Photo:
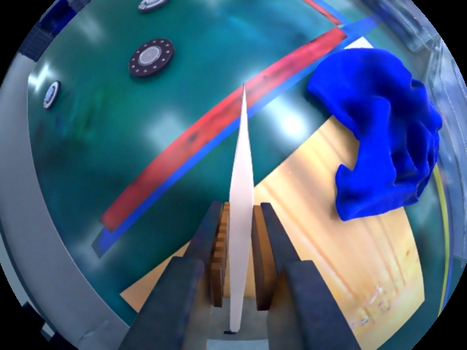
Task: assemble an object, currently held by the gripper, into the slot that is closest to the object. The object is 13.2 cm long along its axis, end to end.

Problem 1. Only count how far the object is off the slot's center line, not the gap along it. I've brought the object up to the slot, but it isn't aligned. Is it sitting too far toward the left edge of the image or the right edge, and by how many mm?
The right edge, 2.8 mm

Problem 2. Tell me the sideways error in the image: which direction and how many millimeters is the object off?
Right, 2.8 mm

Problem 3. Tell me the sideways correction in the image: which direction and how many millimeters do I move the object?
Left, 2.8 mm
